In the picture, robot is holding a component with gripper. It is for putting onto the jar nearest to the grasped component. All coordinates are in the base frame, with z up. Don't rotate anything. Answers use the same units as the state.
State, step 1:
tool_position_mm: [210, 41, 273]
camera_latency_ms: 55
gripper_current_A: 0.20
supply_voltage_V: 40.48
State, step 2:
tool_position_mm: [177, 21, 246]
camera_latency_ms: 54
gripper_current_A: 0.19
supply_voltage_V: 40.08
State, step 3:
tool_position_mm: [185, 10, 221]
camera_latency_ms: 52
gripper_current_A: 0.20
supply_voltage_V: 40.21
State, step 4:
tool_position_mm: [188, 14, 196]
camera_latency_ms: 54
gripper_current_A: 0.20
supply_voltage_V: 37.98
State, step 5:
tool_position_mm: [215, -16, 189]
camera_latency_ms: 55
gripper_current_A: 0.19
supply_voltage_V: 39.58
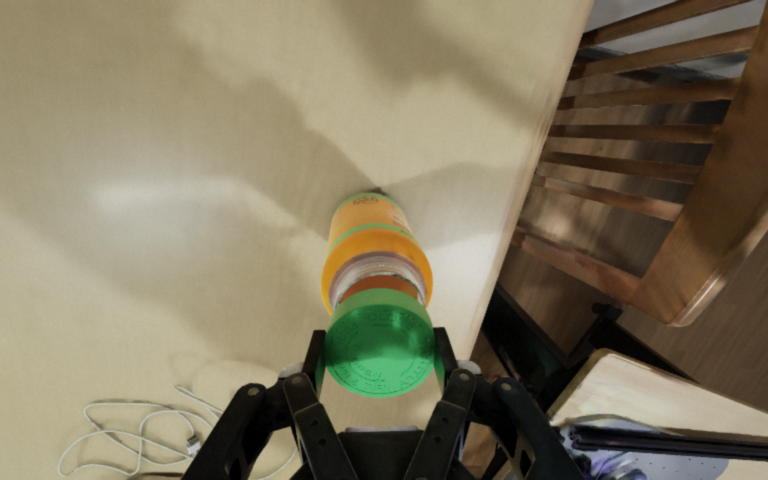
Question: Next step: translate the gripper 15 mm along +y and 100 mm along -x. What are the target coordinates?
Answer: [115, -1, 189]
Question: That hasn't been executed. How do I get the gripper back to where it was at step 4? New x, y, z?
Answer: [188, 14, 196]
